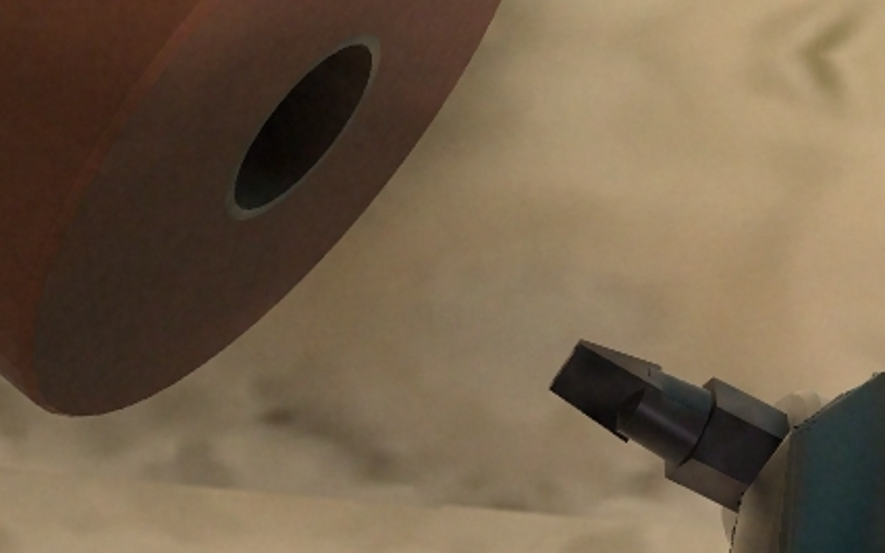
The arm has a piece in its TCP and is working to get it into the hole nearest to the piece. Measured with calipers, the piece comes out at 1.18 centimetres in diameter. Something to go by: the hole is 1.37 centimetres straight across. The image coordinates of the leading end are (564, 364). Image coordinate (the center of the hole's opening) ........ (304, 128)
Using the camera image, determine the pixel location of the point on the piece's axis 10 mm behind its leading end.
(695, 430)
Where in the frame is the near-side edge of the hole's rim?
(277, 105)
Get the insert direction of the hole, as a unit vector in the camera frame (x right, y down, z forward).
[-0.78, -0.61, 0.12]
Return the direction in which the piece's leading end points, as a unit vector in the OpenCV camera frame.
[-0.86, -0.44, -0.26]
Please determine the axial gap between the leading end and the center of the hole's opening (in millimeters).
23.6 mm
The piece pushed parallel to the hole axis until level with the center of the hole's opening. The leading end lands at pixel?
(287, 144)
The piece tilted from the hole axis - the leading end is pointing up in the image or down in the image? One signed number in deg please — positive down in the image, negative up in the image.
11
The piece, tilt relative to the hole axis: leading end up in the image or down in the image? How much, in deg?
Down, 11°
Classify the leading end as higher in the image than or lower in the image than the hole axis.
Lower
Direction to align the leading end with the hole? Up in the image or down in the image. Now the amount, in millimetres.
Up, 1.6 mm
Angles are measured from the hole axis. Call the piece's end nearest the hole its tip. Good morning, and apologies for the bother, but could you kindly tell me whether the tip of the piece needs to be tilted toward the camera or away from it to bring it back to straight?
Away
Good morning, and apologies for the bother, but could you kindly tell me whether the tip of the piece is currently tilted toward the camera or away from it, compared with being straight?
Toward
